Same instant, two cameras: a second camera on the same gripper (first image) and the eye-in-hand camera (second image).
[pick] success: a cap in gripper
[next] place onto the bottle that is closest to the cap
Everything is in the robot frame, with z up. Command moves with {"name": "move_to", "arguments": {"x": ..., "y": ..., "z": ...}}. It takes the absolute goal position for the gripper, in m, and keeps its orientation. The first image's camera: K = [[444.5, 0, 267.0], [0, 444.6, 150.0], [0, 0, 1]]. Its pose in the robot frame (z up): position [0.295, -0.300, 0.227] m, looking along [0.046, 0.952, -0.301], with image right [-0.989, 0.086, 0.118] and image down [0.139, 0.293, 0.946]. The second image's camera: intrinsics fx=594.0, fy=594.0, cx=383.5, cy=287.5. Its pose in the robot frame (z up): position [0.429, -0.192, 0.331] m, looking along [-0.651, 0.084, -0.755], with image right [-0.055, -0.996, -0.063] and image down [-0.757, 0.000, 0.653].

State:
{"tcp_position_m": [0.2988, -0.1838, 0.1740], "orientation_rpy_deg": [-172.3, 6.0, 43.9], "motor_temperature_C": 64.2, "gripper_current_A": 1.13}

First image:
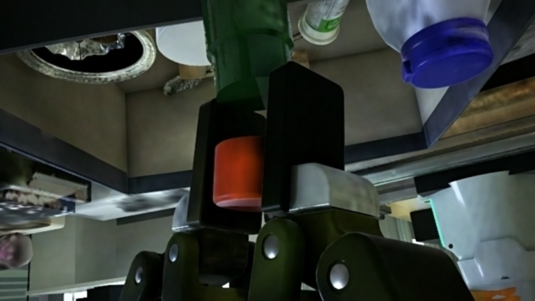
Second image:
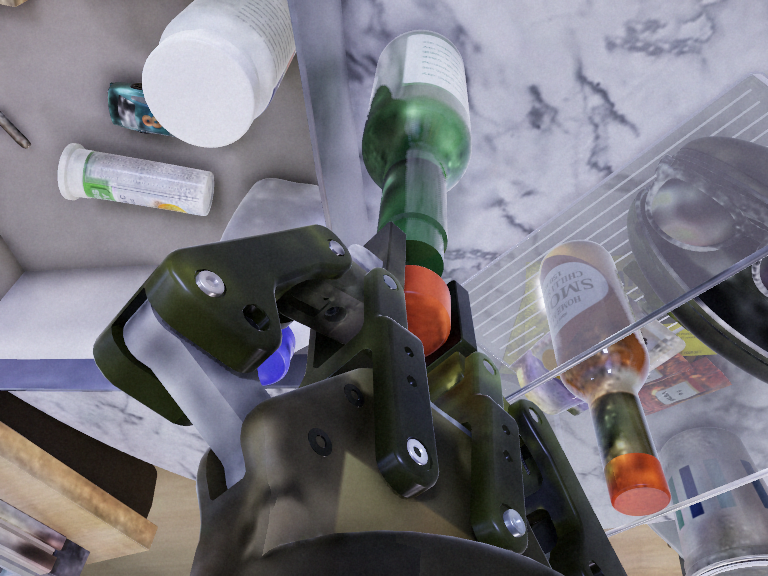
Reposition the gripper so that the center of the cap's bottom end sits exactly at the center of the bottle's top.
{"name": "move_to", "arguments": {"x": 0.2989, "y": -0.1834, "z": 0.1577}}

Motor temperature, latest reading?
64.2 C
